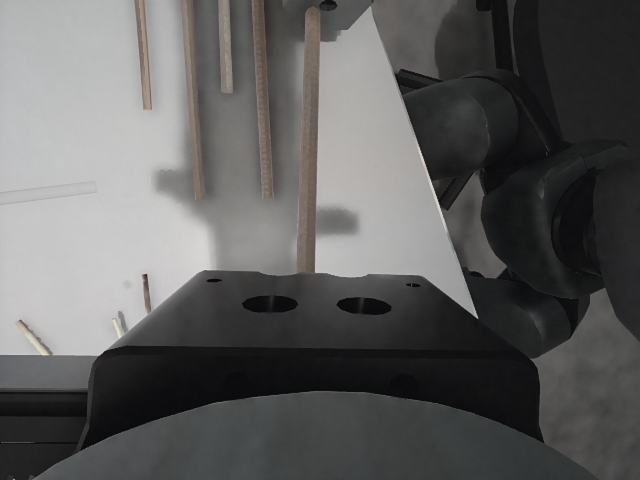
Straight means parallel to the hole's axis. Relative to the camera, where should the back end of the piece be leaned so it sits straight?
Away from the camera

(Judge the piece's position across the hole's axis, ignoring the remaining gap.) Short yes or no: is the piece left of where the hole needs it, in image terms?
Yes

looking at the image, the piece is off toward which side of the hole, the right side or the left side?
the left side

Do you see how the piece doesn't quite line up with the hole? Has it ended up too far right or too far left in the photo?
It's ended up too far left.

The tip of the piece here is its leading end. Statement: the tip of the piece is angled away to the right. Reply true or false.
true

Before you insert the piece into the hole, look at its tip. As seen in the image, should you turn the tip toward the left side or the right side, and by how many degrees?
The left side, 3.5 degrees

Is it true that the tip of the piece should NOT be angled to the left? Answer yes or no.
no
